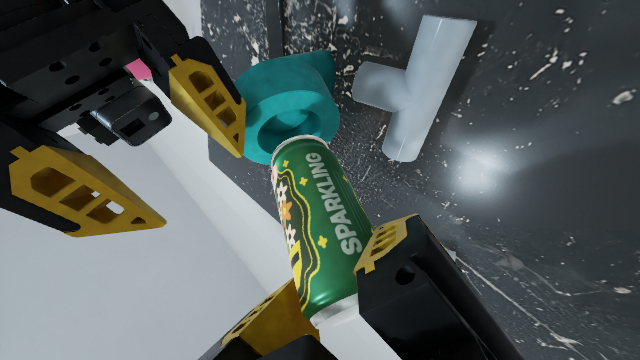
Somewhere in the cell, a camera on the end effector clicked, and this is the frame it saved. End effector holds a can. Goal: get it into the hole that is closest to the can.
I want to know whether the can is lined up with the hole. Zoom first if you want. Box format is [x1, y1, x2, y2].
[120, 40, 440, 360]
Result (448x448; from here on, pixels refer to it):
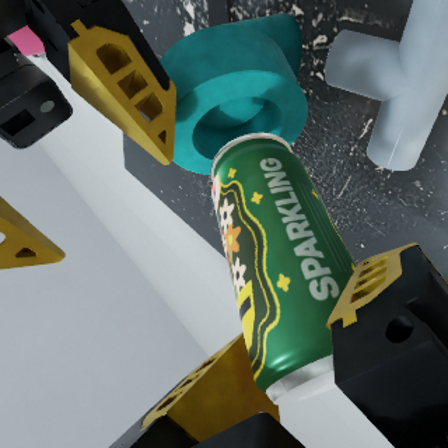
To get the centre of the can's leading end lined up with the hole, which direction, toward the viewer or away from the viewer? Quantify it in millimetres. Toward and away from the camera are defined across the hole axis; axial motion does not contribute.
Toward, 5.0 mm
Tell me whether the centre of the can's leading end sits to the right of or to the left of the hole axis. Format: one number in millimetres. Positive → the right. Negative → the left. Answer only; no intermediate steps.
0.5
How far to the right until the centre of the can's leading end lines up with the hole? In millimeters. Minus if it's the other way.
-0.5
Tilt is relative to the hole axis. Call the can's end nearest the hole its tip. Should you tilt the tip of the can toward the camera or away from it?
toward
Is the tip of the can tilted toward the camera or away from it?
away
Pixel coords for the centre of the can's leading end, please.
(253, 167)
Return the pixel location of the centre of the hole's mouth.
(239, 133)
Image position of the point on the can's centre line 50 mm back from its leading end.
(276, 230)
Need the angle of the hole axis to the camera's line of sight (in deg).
52°
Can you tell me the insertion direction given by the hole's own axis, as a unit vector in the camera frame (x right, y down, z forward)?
[-0.33, -0.84, 0.42]
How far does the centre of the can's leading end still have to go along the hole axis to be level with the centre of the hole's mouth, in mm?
24.5 mm
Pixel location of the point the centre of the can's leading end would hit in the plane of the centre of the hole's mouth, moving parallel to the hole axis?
(242, 137)
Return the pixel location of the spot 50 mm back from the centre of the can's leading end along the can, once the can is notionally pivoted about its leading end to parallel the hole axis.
(279, 239)
